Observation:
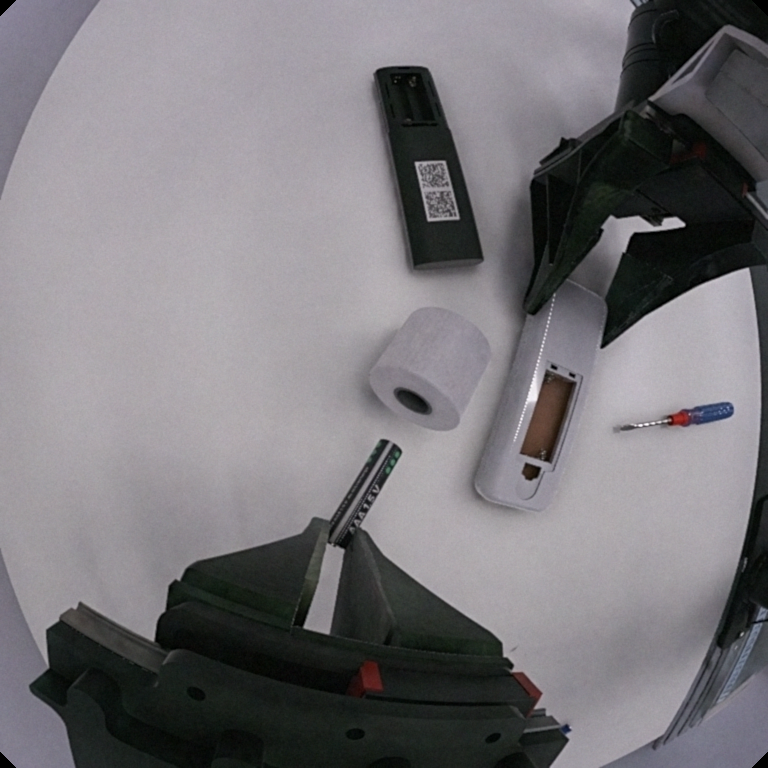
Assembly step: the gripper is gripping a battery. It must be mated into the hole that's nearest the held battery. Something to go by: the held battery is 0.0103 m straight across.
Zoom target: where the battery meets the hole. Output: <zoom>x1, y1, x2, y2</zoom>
<zoom>270, 320, 480, 530</zoom>
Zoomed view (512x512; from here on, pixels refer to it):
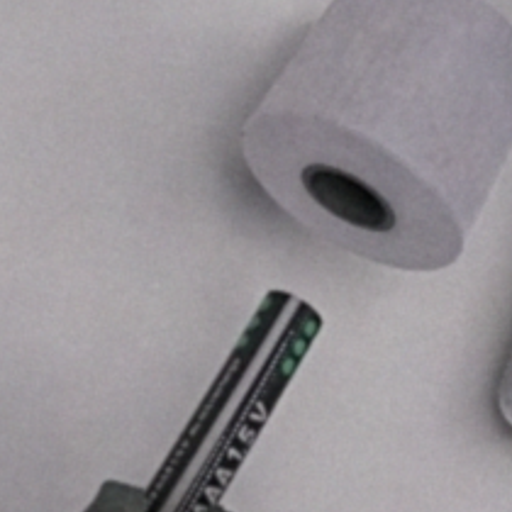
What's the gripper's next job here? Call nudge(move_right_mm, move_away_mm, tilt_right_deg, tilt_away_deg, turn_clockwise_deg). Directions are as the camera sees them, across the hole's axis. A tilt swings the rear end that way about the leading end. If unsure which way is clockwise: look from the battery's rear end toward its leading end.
nudge(-1.9, -5.3, -1, 3, 0)
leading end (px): [296, 305]
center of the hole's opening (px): [347, 198]
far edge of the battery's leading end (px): [290, 314]
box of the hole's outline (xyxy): [308, 170, 387, 226]
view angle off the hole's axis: 65°
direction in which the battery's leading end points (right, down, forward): [0.48, -0.74, 0.46]
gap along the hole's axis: 18.1 mm
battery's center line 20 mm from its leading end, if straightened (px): [230, 412]
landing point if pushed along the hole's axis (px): [350, 216]
